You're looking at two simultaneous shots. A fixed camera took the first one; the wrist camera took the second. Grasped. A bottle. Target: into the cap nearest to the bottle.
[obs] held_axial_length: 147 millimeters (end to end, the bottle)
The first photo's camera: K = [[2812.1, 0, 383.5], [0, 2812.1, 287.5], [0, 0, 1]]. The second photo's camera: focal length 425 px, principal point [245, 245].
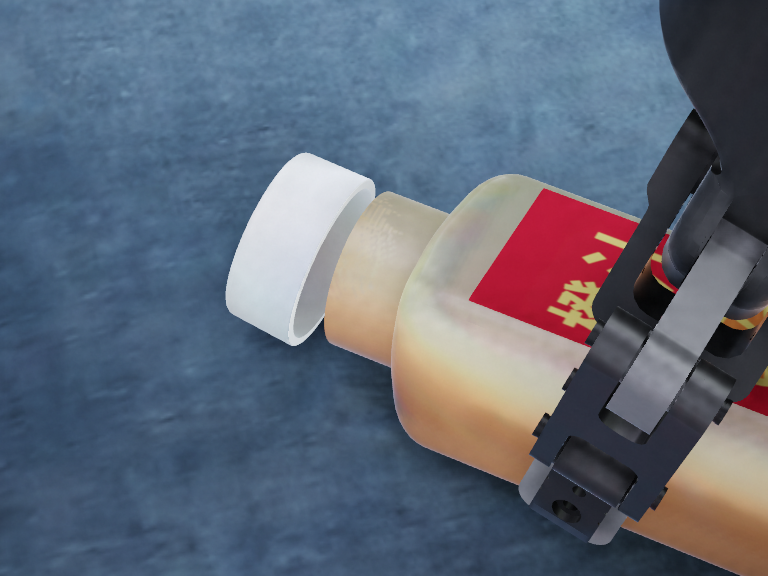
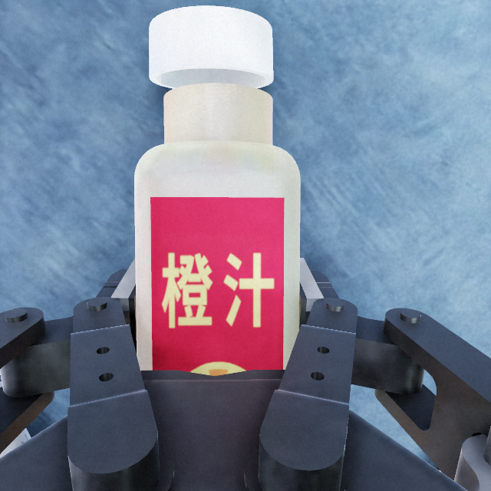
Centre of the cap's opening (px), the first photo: [332, 263]
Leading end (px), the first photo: [362, 268]
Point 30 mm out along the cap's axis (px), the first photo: [457, 322]
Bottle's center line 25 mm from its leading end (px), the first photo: [467, 308]
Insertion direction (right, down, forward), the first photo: [-0.88, -0.42, 0.19]
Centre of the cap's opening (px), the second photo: [212, 81]
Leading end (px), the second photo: [218, 100]
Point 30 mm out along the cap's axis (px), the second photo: [213, 175]
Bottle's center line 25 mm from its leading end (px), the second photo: [218, 178]
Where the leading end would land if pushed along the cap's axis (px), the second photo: [218, 81]
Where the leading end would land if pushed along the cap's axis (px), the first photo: [337, 256]
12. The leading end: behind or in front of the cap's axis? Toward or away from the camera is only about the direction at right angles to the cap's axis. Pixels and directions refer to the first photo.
Behind
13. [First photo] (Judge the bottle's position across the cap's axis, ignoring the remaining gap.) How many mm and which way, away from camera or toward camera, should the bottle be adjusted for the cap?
1.1 mm toward the camera.
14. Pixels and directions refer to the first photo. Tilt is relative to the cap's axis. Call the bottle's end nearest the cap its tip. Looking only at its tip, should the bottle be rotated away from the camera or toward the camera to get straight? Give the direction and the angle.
Toward the camera, 6°
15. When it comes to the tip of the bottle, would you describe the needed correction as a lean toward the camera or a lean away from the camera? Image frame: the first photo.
Toward
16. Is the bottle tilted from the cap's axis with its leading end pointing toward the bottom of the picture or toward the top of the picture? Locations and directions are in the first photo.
Down
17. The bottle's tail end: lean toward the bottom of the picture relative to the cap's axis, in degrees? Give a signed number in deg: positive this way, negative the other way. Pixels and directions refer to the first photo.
-4
